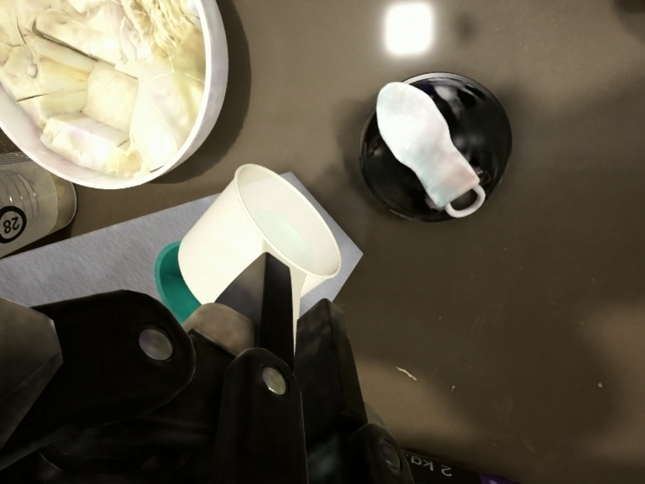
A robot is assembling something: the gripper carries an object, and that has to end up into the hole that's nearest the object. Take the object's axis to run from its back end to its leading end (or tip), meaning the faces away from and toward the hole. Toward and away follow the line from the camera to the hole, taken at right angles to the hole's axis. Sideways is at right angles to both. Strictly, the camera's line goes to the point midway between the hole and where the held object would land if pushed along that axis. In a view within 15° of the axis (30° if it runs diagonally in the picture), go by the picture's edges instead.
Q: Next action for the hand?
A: Shift the object 1.9 mm away from the camera. Then guide it straight in.
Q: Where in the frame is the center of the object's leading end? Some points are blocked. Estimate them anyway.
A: [226, 279]
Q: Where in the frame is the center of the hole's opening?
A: [214, 291]
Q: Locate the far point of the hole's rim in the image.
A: [238, 269]
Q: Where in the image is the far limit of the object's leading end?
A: [248, 258]
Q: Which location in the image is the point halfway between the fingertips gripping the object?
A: [280, 307]
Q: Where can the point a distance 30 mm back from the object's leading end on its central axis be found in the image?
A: [279, 230]
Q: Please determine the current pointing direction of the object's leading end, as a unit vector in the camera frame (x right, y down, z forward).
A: [-0.71, 0.60, 0.37]
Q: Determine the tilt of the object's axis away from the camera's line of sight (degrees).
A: 55.7 degrees
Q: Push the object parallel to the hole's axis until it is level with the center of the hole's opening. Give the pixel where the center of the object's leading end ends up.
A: [211, 293]
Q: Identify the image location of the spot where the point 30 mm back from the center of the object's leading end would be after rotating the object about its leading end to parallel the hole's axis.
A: [278, 230]
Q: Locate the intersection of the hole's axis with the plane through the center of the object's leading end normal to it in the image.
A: [229, 277]
